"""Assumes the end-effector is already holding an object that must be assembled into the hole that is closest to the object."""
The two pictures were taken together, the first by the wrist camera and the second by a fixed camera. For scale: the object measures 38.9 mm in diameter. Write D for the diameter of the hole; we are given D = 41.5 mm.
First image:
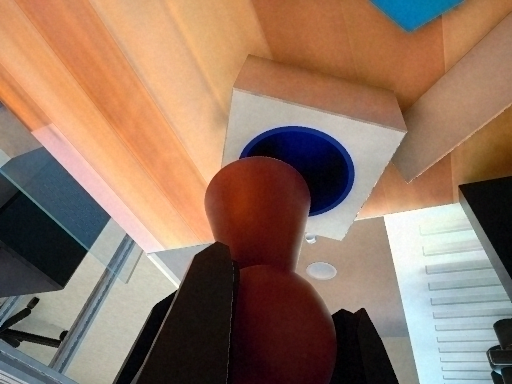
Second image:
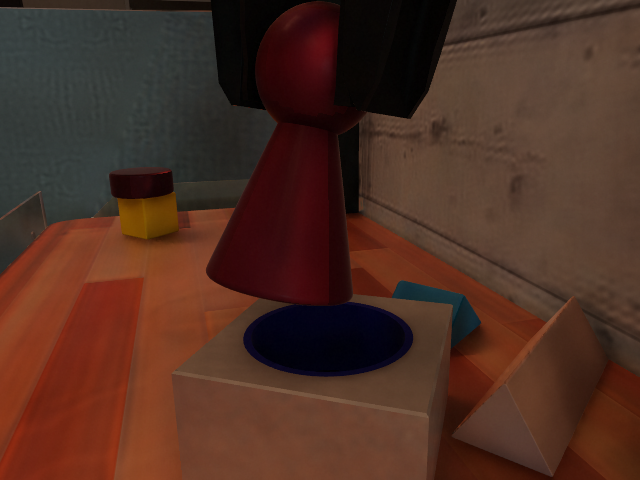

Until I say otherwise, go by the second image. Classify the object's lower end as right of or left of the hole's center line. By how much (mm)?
Left, 12.6 mm
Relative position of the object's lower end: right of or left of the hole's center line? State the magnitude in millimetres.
Left, 12.6 mm
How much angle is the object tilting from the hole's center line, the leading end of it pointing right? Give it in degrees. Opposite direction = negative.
-12.2
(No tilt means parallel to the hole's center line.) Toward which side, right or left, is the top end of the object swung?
right
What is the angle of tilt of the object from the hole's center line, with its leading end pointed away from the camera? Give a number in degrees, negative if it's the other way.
-8.7
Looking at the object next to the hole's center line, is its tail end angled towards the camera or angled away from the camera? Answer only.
Away
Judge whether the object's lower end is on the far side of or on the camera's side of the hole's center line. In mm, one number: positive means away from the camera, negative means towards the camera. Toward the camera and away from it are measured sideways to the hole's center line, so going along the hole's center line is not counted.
-0.1
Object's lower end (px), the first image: (257, 202)
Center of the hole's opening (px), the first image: (294, 177)
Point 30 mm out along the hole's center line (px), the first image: (287, 235)
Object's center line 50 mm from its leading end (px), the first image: (264, 317)
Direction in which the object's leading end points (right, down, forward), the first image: [-0.03, -0.53, 0.85]
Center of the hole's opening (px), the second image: (327, 332)
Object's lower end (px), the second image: (279, 285)
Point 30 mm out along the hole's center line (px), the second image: (326, 225)
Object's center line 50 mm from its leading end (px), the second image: (314, 94)
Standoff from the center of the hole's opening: 14.2 mm
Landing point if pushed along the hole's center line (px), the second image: (281, 334)
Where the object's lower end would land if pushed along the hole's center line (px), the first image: (262, 178)
